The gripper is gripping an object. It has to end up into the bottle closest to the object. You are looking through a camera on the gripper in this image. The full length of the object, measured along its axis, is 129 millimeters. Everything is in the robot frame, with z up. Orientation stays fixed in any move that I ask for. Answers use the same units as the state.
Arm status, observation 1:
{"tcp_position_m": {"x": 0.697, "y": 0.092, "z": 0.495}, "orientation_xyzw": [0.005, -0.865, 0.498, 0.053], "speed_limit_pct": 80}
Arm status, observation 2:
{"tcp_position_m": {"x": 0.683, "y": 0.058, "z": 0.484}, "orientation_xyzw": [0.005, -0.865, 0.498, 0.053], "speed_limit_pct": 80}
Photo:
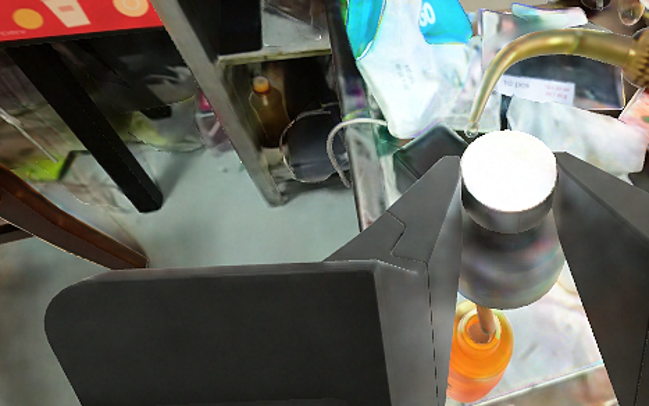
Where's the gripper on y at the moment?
0.058 m
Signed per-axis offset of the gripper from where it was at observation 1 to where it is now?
{"x": -0.014, "y": -0.034, "z": -0.011}
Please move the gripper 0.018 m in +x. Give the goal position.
{"x": 0.701, "y": 0.058, "z": 0.484}
